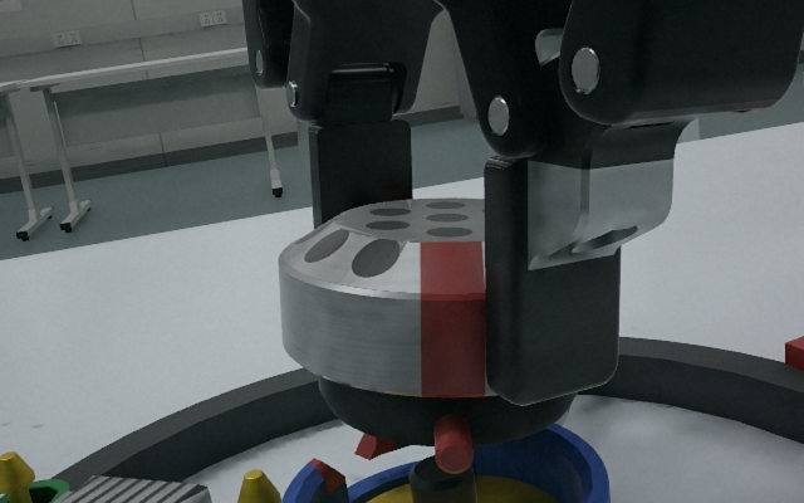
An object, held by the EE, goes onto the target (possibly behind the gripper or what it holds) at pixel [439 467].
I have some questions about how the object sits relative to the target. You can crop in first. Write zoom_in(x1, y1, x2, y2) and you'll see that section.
zoom_in(300, 143, 660, 503)
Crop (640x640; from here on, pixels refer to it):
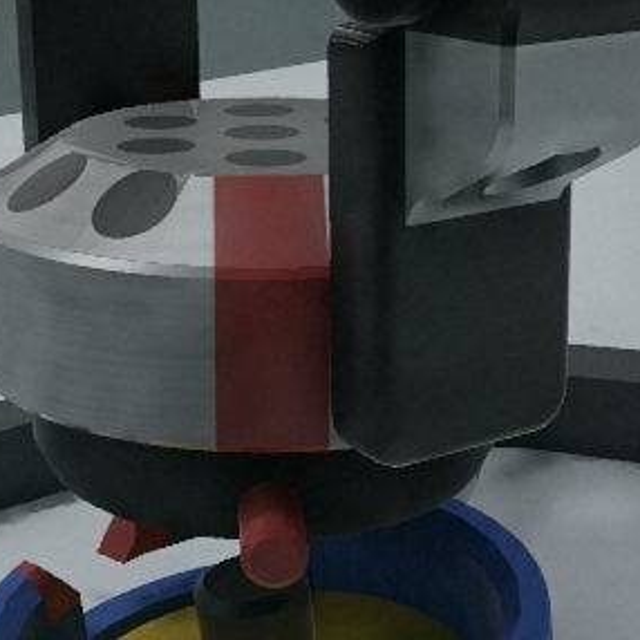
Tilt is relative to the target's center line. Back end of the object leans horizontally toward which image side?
Right
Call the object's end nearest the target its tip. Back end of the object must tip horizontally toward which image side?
Left
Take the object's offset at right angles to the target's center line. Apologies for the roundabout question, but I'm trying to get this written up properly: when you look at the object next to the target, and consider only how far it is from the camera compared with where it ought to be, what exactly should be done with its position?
Move it closer to the camera
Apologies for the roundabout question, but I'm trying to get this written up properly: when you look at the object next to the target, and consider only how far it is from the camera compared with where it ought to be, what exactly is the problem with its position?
It's too far from the camera
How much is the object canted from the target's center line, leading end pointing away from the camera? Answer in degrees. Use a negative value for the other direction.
-2
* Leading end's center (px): (263, 446)
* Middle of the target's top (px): (248, 576)
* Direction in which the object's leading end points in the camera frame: [0.02, 0.97, 0.23]
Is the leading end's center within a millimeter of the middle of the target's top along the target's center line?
No
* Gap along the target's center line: 8.3 mm
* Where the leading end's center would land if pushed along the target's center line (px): (272, 514)
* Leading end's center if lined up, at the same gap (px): (238, 504)
